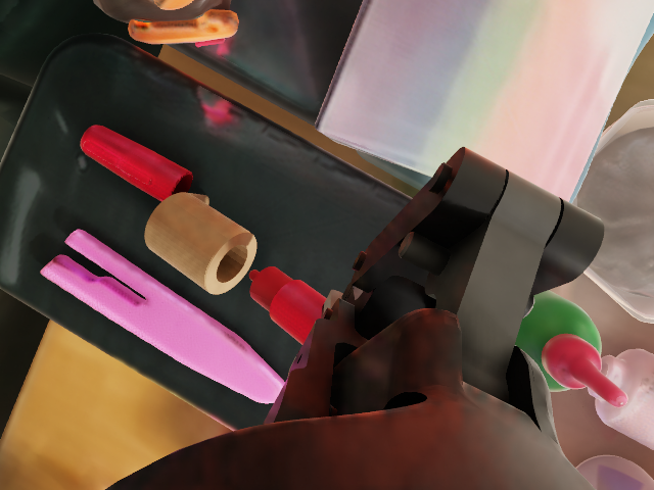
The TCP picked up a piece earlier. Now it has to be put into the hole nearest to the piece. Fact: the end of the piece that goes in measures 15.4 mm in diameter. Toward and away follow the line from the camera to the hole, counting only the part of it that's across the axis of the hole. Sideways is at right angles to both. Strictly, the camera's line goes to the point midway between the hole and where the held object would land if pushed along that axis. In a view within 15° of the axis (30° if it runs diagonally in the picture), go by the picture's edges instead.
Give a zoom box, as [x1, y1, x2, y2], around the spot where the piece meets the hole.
[170, 150, 380, 360]
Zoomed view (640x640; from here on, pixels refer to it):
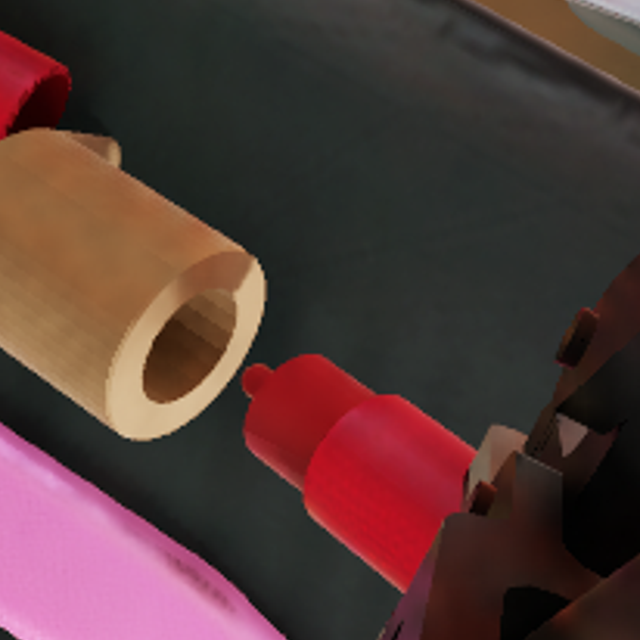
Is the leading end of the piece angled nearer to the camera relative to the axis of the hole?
no
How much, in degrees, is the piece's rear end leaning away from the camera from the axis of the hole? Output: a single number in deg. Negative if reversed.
-11
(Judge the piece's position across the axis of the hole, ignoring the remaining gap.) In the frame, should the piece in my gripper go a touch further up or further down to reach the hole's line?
down
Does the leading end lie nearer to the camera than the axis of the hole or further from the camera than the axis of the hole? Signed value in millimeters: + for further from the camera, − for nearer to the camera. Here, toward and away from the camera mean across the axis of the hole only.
-4
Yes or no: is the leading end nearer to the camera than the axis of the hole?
yes
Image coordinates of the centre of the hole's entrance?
(190, 346)
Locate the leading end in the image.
(247, 373)
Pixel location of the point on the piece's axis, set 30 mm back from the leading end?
(401, 491)
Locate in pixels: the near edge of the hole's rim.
(161, 326)
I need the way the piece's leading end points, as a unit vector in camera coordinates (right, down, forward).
[-0.70, -0.45, 0.55]
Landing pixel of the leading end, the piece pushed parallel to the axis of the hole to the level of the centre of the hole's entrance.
(184, 330)
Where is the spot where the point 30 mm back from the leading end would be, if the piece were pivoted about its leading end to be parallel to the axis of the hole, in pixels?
(424, 494)
